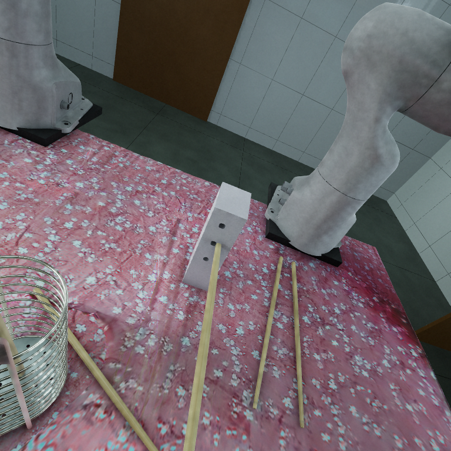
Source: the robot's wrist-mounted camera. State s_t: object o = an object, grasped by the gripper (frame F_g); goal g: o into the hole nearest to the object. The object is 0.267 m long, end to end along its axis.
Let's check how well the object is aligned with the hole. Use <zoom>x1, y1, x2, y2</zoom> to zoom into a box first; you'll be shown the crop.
<zoom>160, 180, 260, 280</zoom>
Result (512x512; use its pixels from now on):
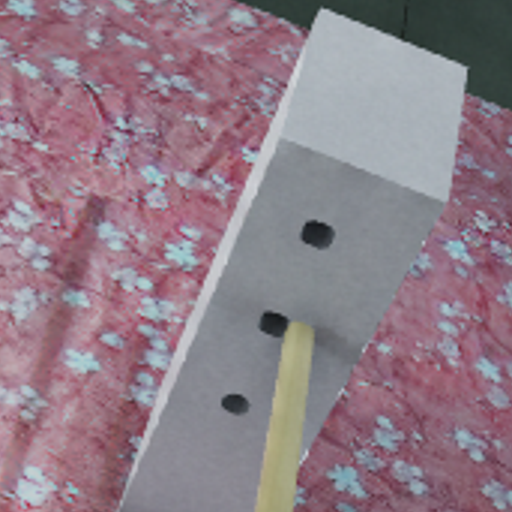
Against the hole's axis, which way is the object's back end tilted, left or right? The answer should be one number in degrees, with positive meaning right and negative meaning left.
3
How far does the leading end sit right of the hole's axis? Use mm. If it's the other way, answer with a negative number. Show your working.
Leading end at [299, 330], hole at [274, 324]
Gap along the axis ≈ 3.2 mm
Pushed straight in, it lands at [302, 321]
Its miss has a component of 26.1 px right
Scale that way ≈ 4.02 px/mm
Offset = 26.1 / 4.02 = 6.5 mm
Answer: 6.5
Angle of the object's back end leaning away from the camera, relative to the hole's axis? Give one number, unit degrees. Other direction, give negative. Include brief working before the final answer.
Leading end at [299, 330]
50 mm back along its center line: [283, 442]
If it were straight, that would be at [260, 486]
The difference has a component of 41.6 px toward the camera
At about 3.05 px/mm, that's 41.6 / 3.05 = 13.6 mm
Its back end leans asin(13.6 / 50) = 16° that way, so its leading end points away from the camera
Answer: -16
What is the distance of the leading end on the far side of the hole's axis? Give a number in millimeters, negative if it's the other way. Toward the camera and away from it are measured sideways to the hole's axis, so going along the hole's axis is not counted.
-3.5
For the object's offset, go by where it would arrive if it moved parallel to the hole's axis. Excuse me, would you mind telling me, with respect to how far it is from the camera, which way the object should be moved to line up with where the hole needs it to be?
Farther from the camera
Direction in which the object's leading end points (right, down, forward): [0.05, -0.41, 0.91]
